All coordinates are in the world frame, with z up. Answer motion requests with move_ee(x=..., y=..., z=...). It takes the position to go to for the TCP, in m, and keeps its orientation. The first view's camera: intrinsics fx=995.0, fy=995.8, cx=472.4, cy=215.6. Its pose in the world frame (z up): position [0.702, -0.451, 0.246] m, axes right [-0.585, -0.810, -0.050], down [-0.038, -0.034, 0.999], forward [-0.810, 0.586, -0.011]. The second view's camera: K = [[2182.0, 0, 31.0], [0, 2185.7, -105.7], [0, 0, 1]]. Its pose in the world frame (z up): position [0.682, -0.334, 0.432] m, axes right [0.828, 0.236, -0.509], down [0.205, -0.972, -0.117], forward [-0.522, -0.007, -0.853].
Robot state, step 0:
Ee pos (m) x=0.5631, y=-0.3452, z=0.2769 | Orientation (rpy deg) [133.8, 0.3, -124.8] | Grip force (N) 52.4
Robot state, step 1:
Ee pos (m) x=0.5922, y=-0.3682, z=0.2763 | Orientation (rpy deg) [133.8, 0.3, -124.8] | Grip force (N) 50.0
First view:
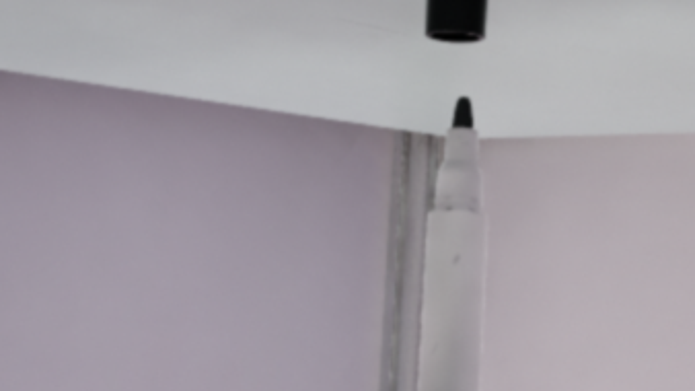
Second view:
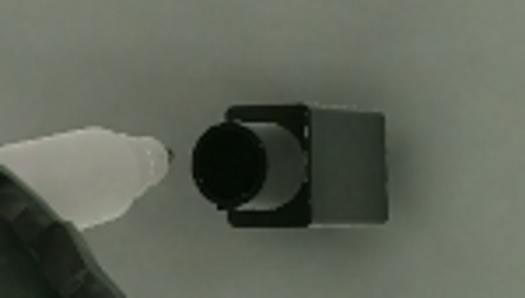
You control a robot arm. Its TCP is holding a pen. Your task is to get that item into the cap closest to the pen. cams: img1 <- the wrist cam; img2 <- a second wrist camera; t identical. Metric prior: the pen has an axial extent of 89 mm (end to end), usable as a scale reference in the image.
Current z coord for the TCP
0.2763

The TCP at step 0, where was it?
x=0.5631, y=-0.3452, z=0.2769

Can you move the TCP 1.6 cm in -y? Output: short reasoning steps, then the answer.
Now at x=0.5922, y=-0.3682, z=0.2763
Move by x=0.0000, y=-0.0160, z=0.0000
x: 0.5922 + 0.0000 = 0.5922
y: -0.3682 - 0.0160 = -0.3842
z: 0.2763 + 0.0000 = 0.2763
Answer: move_ee(x=0.5922, y=-0.3842, z=0.2763)
